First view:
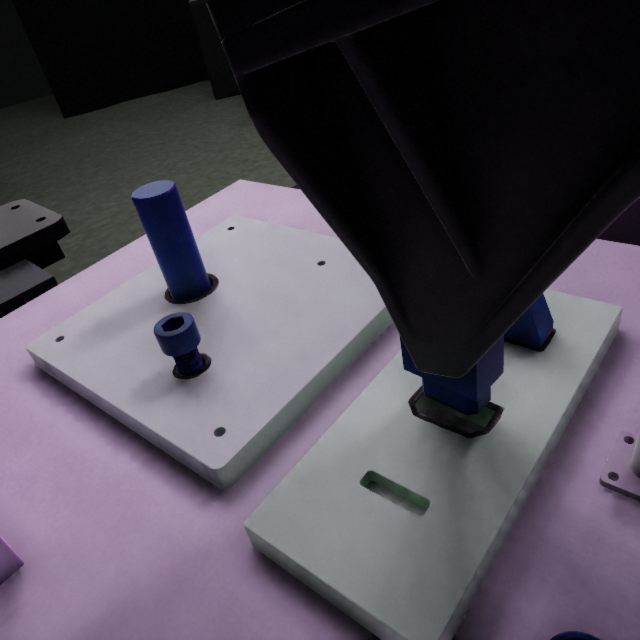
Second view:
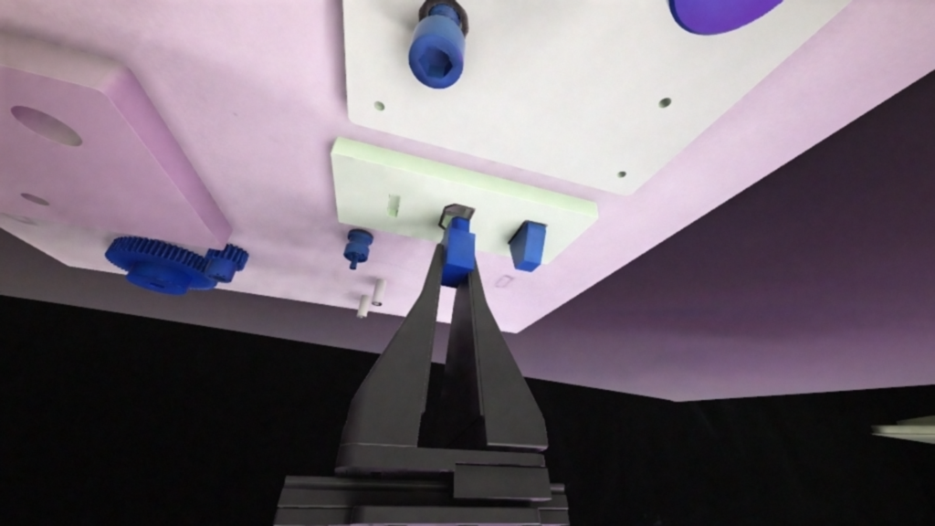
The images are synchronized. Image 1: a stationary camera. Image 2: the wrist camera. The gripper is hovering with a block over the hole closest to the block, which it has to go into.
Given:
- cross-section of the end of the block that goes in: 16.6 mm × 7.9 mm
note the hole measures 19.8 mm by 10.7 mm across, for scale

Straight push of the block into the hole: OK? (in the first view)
Not yet. Twist the block 6° anticlockwise, as seen from its rear end. Then guide it straight in.
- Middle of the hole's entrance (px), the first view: (452, 408)
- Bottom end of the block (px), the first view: (453, 396)
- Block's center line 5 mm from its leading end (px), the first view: (452, 381)
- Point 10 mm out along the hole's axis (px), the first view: (451, 381)
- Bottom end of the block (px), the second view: (455, 227)
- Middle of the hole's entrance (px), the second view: (455, 219)
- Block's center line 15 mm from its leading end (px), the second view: (453, 254)
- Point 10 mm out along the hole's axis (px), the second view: (453, 236)
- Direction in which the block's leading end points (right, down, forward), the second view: [0.04, -0.87, 0.49]
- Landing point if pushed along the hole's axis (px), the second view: (456, 219)
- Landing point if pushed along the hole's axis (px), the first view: (454, 407)
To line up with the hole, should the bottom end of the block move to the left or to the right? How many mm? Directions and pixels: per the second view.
0.6 mm left
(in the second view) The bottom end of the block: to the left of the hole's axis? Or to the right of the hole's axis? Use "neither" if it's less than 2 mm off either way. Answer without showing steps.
neither
